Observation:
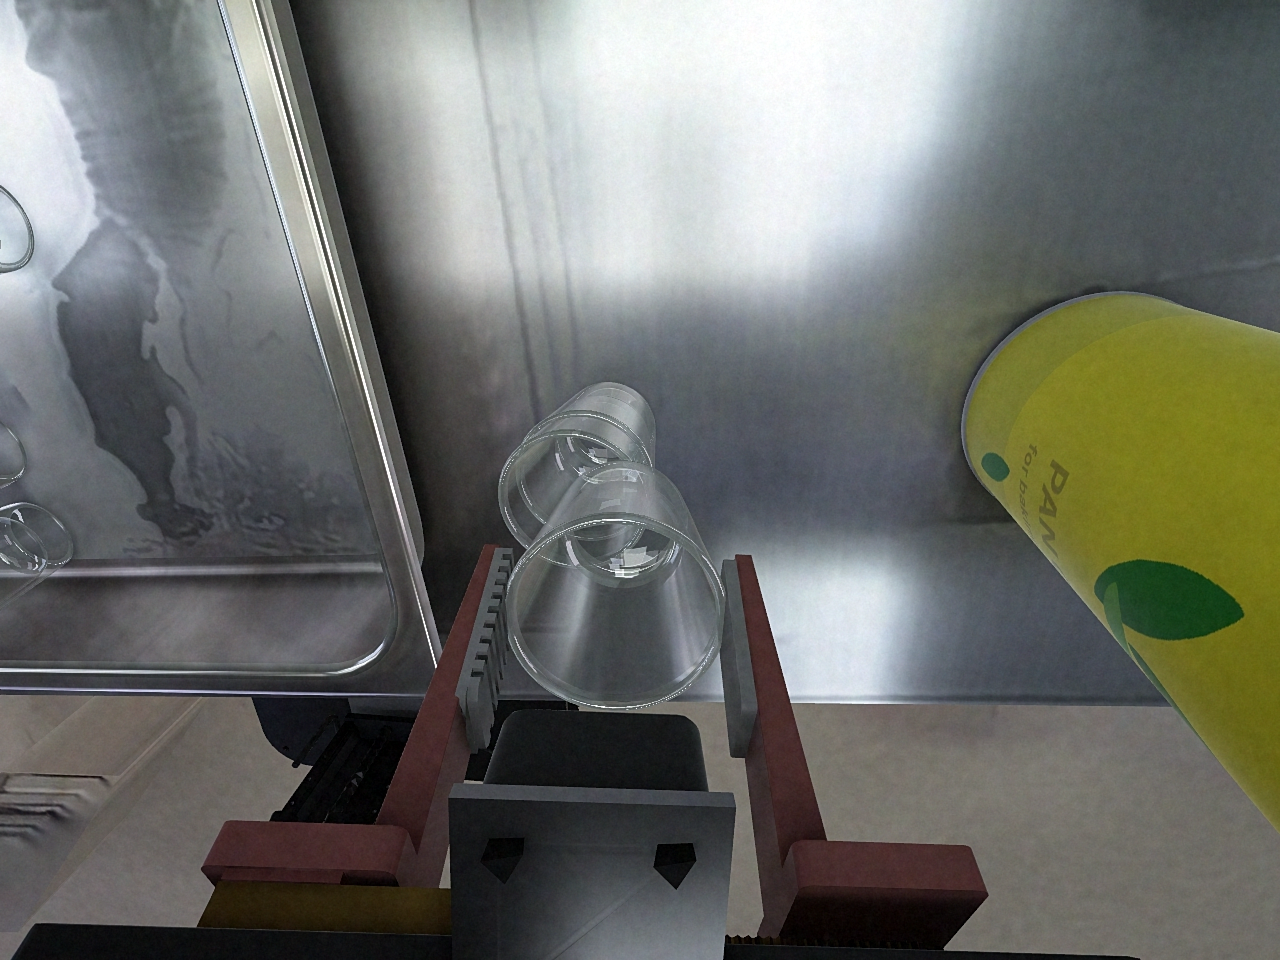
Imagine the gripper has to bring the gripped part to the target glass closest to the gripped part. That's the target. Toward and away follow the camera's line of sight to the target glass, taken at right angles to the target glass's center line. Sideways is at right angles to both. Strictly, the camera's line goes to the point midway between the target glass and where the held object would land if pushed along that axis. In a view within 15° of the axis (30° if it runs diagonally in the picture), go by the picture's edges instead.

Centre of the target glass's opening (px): [572, 504]
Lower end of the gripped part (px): [623, 518]
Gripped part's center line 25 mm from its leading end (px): [620, 553]
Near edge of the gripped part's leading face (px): [646, 463]
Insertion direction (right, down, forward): [0.12, -0.41, 0.90]
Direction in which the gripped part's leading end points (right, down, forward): [0.01, -0.34, 0.94]
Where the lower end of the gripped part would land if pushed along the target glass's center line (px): [628, 503]
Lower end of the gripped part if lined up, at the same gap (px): [564, 519]
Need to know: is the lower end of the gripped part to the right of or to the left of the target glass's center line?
Right
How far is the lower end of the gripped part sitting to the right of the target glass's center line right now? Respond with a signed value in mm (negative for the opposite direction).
17
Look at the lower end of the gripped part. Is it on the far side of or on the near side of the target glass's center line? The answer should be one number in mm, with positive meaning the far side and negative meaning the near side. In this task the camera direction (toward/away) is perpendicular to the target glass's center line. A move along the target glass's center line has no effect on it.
-8
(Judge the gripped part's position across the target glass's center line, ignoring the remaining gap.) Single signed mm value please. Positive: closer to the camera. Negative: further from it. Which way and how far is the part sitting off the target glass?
8
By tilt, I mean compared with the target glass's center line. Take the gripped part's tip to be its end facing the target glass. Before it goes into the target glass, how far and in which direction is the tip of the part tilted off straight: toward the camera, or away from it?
7° away from the camera
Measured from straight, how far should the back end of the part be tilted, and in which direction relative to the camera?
7°, away from the camera
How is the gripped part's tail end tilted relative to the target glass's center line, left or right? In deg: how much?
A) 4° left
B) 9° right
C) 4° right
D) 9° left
C
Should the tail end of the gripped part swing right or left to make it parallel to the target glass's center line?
Left
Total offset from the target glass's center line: 19 mm
